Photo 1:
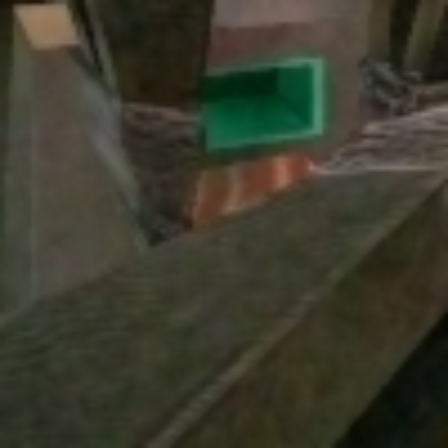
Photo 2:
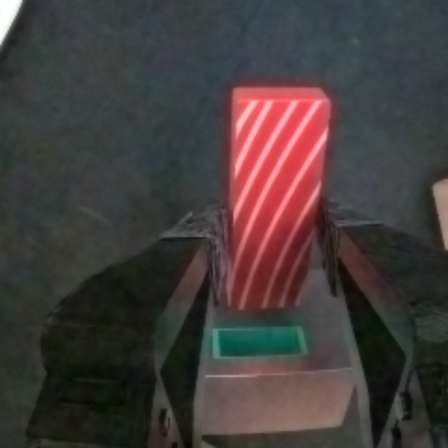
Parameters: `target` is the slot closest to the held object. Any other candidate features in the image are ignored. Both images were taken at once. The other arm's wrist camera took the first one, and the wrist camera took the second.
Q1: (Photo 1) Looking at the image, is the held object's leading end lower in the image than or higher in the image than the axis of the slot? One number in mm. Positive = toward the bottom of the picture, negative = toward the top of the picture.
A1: +12.8
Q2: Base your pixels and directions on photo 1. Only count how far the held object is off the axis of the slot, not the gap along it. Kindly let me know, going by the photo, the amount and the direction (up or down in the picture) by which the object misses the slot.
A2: Down, 12.8 mm
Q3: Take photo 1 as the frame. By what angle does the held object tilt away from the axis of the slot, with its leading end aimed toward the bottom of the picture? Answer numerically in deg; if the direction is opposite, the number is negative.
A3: +3
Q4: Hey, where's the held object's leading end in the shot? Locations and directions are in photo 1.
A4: (227, 194)
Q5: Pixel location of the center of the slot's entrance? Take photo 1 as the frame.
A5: (232, 106)
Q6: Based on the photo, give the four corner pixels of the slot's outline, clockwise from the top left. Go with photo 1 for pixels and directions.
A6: (149, 82), (312, 63), (311, 130), (149, 152)
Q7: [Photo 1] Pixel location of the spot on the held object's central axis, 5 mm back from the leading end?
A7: (233, 201)
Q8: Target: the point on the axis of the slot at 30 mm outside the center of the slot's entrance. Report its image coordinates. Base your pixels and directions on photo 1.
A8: (268, 150)
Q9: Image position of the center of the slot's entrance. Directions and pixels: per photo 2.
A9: (259, 342)
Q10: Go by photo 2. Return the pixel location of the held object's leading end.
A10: (263, 298)
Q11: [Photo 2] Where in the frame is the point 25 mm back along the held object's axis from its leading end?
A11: (269, 243)
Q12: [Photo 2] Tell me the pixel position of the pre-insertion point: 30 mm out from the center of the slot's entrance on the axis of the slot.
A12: (265, 275)
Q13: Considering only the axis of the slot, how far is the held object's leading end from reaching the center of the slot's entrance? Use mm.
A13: 8.7 mm
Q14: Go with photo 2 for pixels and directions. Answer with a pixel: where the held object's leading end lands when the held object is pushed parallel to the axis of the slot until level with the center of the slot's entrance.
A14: (262, 316)
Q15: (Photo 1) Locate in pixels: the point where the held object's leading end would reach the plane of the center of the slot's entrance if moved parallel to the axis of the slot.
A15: (218, 180)
